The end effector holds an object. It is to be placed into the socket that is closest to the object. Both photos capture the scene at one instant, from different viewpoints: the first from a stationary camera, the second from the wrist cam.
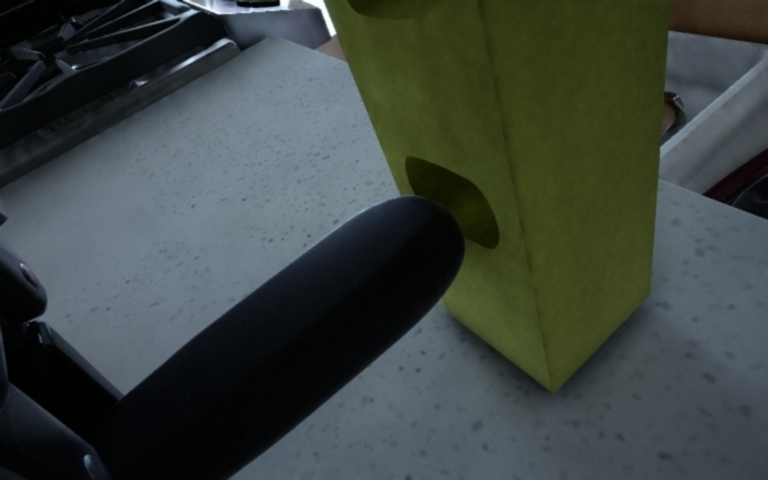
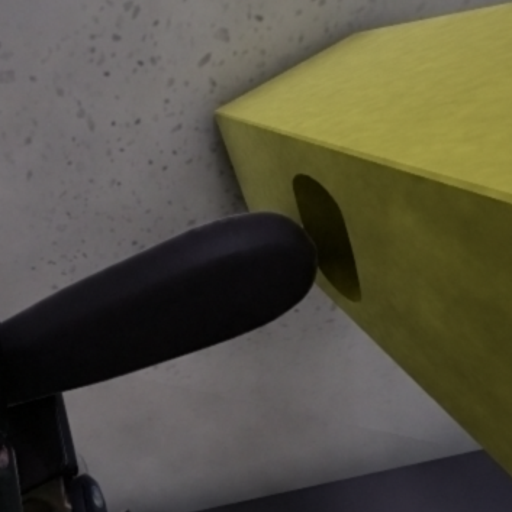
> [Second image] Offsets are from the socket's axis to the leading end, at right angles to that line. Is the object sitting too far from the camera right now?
Yes

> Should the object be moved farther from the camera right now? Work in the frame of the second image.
No
